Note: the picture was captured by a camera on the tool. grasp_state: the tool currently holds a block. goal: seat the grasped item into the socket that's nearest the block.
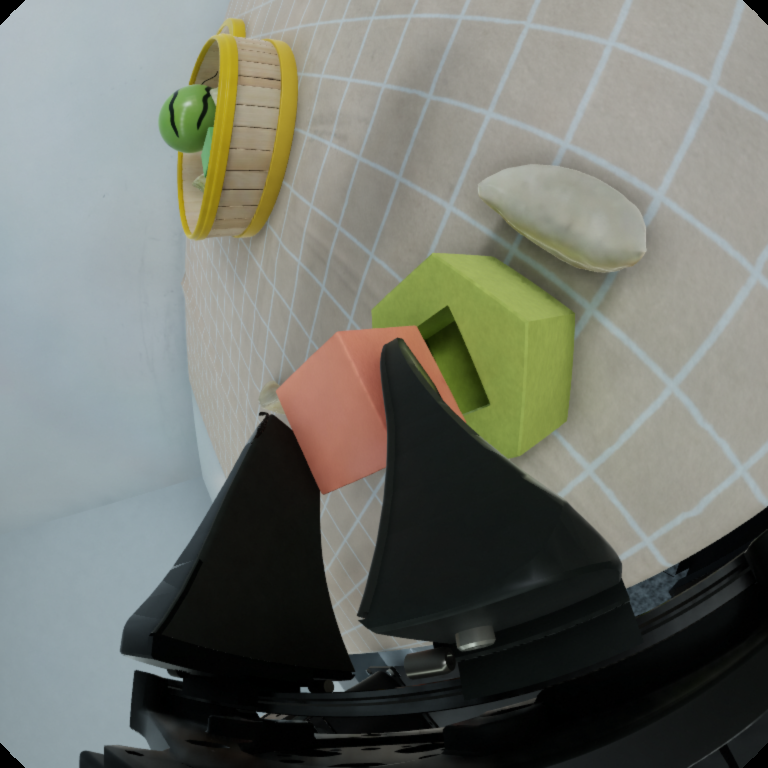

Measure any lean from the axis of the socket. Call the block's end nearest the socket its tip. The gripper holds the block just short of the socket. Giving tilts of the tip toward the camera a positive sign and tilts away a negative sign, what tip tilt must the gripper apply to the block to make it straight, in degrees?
+13°

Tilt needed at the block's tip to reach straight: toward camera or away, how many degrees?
Toward, 13°

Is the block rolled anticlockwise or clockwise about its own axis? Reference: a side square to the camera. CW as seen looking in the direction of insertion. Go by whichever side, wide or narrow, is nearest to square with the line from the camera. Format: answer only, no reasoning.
Anticlockwise

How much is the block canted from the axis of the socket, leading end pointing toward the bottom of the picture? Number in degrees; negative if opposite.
0

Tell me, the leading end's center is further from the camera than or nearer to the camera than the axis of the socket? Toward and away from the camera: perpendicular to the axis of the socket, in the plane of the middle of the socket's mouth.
Further

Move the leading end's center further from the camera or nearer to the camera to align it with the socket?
Nearer

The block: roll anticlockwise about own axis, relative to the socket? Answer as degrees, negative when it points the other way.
5
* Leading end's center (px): [404, 396]
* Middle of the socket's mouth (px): [435, 372]
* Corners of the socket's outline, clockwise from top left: [390, 346], [447, 304], [491, 405], [423, 430]
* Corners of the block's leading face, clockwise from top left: [351, 374], [416, 324], [468, 423], [393, 459]
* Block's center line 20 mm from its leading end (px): [364, 409]
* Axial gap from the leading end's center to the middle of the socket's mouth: 14.5 mm
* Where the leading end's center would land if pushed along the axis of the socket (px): [434, 386]
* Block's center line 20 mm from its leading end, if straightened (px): [355, 412]
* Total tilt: 13°
